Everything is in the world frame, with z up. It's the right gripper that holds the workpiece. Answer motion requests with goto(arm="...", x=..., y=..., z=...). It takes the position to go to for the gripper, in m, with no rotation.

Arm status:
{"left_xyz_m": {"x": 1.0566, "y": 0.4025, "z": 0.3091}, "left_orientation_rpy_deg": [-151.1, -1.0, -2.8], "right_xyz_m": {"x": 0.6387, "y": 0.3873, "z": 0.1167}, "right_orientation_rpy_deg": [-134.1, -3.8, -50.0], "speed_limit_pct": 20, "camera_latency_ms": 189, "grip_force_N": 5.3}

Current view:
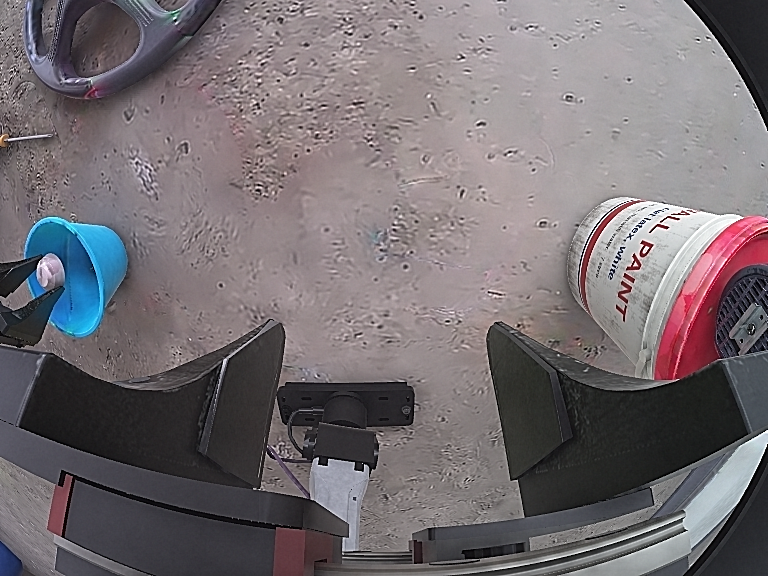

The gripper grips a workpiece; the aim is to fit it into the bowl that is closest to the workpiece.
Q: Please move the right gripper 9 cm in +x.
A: goto(arm="right", x=0.7287, y=0.3873, z=0.1167)
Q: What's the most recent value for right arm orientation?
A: [-134.1, -3.8, -50.0]
